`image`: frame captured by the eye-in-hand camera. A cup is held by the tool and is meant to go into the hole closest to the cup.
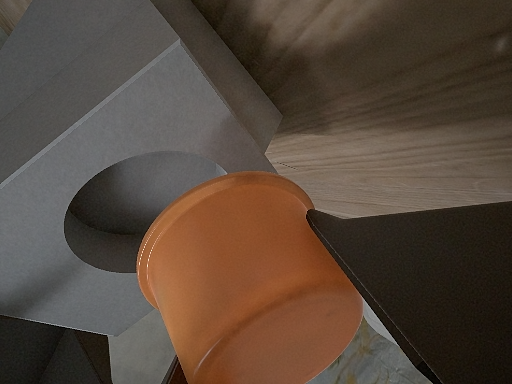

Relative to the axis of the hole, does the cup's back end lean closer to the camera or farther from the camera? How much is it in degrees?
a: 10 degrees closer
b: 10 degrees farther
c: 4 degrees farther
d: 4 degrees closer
a

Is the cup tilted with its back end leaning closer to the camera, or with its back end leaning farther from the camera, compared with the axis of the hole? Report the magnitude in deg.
10 degrees closer

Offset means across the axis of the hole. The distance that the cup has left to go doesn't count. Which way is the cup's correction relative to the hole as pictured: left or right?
Left

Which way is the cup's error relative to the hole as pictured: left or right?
Right

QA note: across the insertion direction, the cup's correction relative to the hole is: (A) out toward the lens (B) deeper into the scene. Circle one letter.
B

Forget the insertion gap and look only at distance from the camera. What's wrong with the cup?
Too close to the camera.

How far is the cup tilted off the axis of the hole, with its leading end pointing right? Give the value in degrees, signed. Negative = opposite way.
1

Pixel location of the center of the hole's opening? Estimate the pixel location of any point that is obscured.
x=158, y=219

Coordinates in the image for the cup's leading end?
x=233, y=251

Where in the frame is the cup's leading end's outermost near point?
x=210, y=178

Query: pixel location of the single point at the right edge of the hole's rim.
x=234, y=188

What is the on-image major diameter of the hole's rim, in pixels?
176

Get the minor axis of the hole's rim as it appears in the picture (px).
115

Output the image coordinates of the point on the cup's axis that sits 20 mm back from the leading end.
x=257, y=297

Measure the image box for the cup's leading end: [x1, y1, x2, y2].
[136, 170, 313, 316]

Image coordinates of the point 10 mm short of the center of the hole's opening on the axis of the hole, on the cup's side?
x=165, y=238

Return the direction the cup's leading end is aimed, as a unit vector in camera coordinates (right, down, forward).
[-0.39, -0.53, 0.75]

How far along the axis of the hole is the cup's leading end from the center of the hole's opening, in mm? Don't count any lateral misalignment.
31.4 mm

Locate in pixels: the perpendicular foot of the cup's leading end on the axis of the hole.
x=181, y=285

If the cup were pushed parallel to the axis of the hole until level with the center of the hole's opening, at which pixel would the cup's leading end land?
x=203, y=191
